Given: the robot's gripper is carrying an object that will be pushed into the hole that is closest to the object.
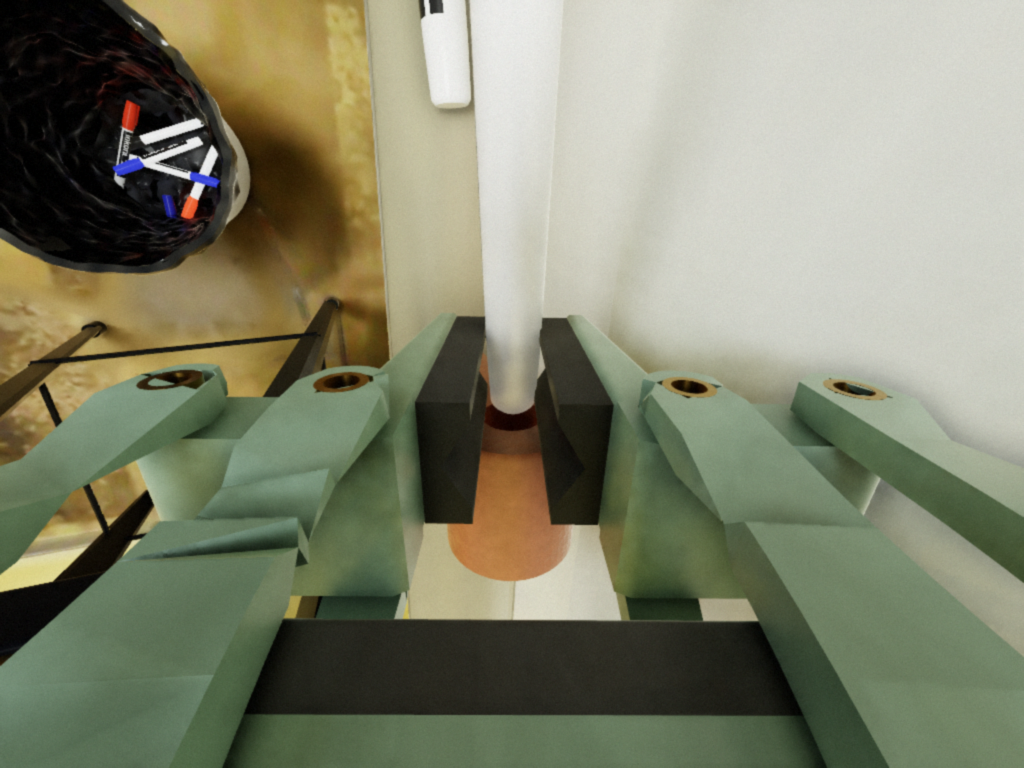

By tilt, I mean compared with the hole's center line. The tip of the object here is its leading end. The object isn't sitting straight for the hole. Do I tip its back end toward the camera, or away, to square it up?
Away
